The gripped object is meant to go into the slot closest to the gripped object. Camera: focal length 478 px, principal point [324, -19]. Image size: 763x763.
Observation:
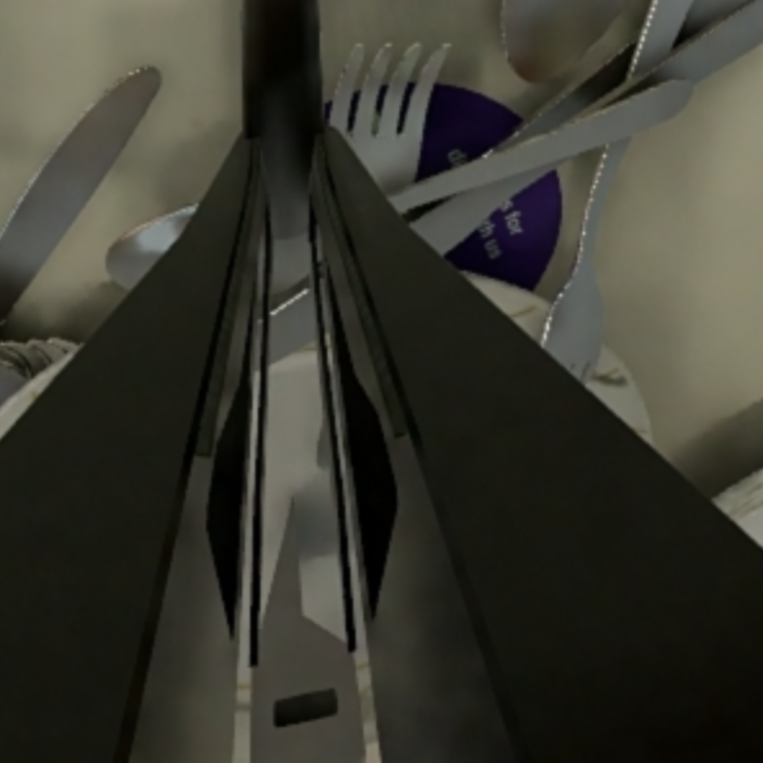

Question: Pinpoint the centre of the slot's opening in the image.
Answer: [305, 707]
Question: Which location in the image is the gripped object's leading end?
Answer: [287, 233]
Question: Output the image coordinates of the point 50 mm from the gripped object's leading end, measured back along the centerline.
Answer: [279, 15]
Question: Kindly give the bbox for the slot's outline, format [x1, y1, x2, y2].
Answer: [272, 686, 338, 729]
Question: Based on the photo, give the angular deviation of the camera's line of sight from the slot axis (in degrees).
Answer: 18 degrees
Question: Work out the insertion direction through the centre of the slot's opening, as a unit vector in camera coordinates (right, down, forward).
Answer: [-0.02, 0.97, 0.26]
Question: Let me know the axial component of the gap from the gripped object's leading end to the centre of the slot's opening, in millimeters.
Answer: 156.4 mm
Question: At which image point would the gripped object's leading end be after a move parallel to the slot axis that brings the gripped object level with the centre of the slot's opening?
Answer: [284, 676]
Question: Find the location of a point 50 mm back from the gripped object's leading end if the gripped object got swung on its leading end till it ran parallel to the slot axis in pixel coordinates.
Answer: [288, 5]
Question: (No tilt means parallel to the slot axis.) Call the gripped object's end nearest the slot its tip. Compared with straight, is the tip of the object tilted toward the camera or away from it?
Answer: The tip is tilted 5° away from the camera.
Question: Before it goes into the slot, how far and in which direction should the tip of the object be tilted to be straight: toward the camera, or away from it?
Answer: 5° toward the camera
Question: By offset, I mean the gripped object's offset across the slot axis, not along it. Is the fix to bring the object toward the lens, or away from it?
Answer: Toward the lens, 5.5 mm.
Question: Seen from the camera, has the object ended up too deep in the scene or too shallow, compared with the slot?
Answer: Too deep
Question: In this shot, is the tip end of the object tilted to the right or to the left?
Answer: It's tilted to the right.
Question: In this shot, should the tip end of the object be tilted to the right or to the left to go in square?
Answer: It should be tilted to the left.
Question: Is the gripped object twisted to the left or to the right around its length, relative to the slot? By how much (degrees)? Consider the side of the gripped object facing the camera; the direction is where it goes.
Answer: 0 degrees
